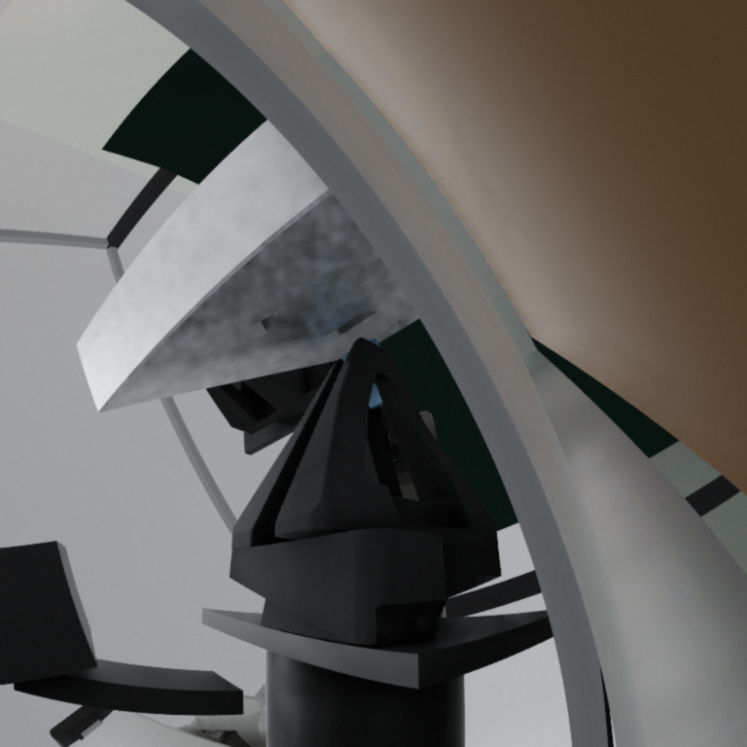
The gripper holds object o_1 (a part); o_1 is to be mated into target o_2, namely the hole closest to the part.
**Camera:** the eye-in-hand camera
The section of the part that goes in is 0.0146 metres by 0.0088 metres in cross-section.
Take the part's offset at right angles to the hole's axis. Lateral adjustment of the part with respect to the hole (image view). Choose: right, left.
Right
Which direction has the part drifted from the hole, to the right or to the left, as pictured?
It has drifted to the left.
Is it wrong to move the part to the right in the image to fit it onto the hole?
No
